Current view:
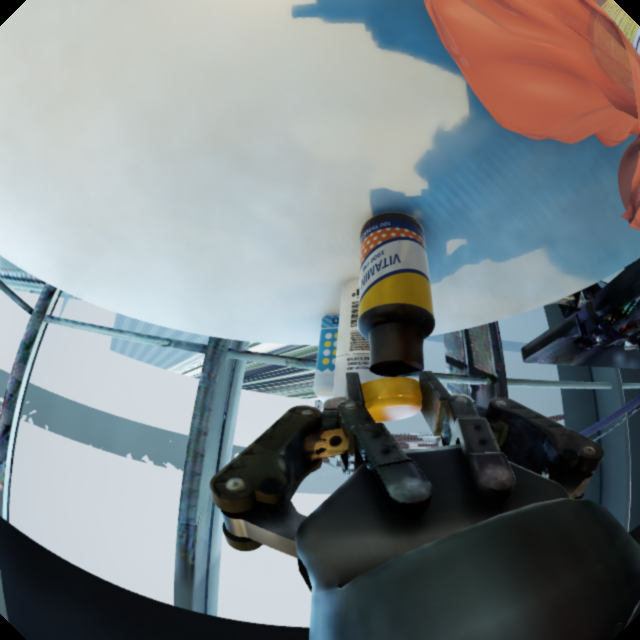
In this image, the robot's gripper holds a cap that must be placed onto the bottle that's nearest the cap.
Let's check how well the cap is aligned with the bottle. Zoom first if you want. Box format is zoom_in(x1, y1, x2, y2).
zoom_in(330, 330, 450, 450)
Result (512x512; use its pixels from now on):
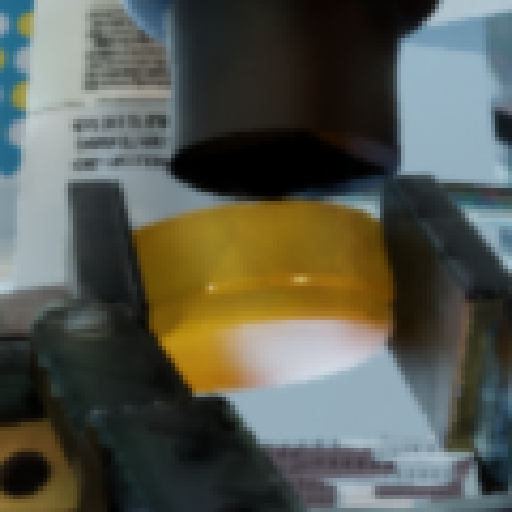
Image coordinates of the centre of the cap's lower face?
(242, 254)
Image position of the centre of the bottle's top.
(284, 169)
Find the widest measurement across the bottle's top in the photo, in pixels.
235 px
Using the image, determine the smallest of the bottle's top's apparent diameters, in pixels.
71 px
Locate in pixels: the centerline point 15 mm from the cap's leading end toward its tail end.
(253, 358)
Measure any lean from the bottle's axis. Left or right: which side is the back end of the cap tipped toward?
Right
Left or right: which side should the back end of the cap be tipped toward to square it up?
Left
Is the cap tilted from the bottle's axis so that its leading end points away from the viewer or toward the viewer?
away
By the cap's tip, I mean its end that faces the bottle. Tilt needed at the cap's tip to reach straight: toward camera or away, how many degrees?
Toward, 5°
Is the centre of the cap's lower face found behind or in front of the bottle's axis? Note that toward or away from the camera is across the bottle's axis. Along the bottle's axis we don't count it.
behind
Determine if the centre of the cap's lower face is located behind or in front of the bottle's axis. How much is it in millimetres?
behind, 9.0 mm
